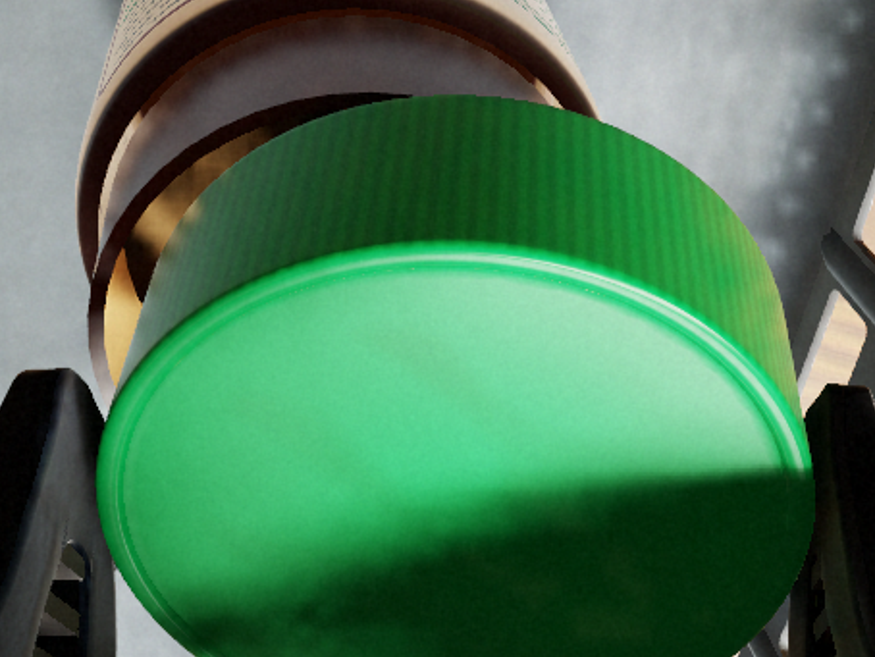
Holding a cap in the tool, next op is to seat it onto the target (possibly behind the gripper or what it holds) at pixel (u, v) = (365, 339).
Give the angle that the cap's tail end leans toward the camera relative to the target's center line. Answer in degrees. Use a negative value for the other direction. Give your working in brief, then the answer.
Leading end at [466, 372]
20 mm back along its center line: [457, 511]
If it were straight, that would be at [490, 494]
The difference has a component of 13.4 px away from the camera
At about 7.98 px/mm, that's 13.4 / 7.98 = 1.7 mm
Its tail end leans asin(1.7 / 20) = 5° that way, so its leading end points toward the camera
=> -5

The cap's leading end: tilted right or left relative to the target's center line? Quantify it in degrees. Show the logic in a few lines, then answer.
Leading end at [466, 372]
20 mm back along its center line: [457, 511]
If it were straight, that would be at [490, 494]
The difference has a component of 34.5 px left
At about 10.55 px/mm, that's 34.5 / 10.55 = 3.3 mm
Its tail end leans asin(3.3 / 20) = 9° that way, so its leading end points right
=> Right, 9°

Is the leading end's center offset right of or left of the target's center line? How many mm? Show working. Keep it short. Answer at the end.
Leading end at [466, 372], target at [365, 339]
Gap along the axis ≈ 7.9 mm
Pushed straight on, it lands at [458, 331]
Its miss has a component of 92.6 px right
Scale that way ≈ 9.05 px/mm
Offset = 92.6 / 9.05 = 10.2 mm
=> Right, 10.2 mm

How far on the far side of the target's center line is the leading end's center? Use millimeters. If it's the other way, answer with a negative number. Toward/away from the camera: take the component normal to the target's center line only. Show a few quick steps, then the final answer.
Leading end at [466, 372], target at [365, 339]
Gap along the axis ≈ 7.9 mm
Pushed straight on, it lands at [458, 331]
Its miss has a component of 6.3 px away from the camera
Scale that way ≈ 7.46 px/mm
Offset = 6.3 / 7.46 = 0.8 mm
=> 0.8
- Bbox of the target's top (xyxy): [85, 93, 627, 541]
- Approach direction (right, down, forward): [-0.15, -0.54, 0.83]
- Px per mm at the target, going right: 9.1
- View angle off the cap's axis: 41°
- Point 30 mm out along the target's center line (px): [383, 520]
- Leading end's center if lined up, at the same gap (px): [369, 381]
